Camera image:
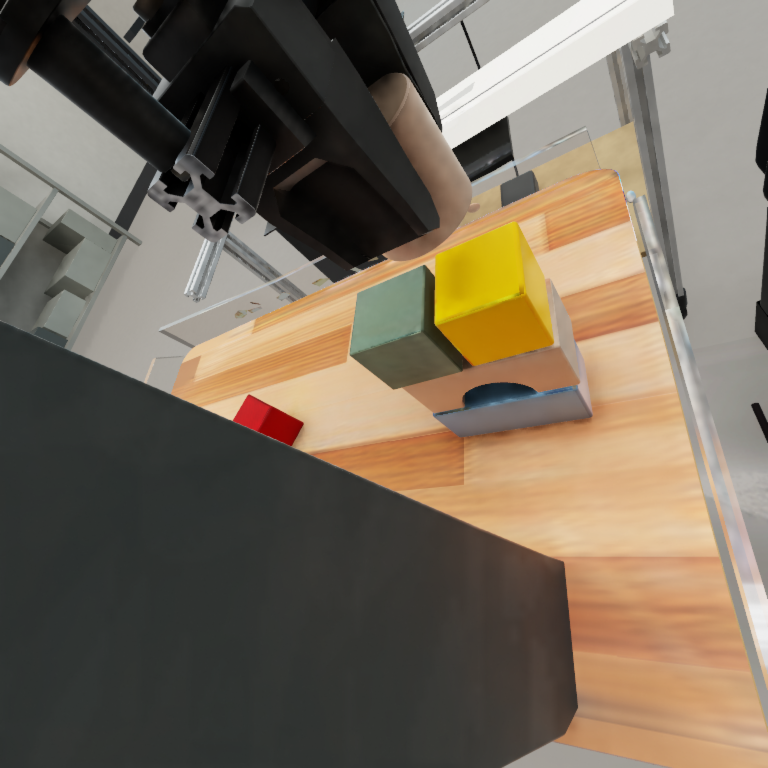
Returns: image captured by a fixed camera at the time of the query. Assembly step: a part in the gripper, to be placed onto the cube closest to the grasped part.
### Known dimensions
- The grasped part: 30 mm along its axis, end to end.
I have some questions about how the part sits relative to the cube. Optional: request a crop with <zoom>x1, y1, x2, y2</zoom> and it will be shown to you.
<zoom>300, 100, 590, 390</zoom>
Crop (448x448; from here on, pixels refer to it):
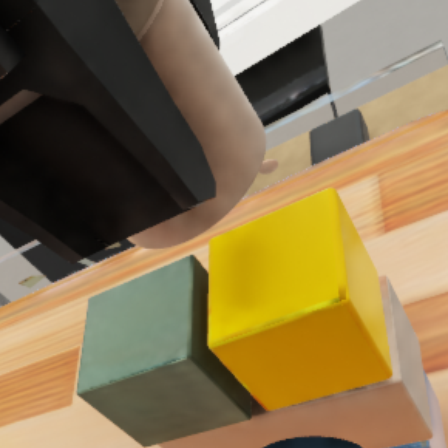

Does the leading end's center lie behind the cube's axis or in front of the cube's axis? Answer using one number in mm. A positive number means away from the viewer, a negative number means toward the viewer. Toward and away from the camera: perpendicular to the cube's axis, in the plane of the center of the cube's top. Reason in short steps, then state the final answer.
Leading end at [191, 181], cube at [269, 264]
Gap along the axis ≈ 25.0 mm
Pushed straight on, it lands at [254, 269]
Its miss has a component of 5.5 px away from the viewer
Scale that way ≈ 3.38 px/mm
Offset = 5.5 / 3.38 = 1.6 mm
=> +1.6

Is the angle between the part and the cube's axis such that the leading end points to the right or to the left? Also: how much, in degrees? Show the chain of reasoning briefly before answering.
Leading end at [191, 181]
10 mm back along its center line: [159, 139]
If it were straight, that would be at [160, 138]
The difference has a component of 1.2 px to the left
At about 6.41 px/mm, that's 1.2 / 6.41 = 0.2 mm
Its rear end leans asin(0.2 / 10) = 1° that way, so its leading end points to the right
=> 1° right
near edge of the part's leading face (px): [220, 224]
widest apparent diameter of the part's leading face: 177 px
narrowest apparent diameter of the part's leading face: 95 px
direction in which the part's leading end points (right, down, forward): [0.58, 0.42, 0.70]
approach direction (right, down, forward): [0.57, 0.43, 0.70]
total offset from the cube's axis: 3.2 mm
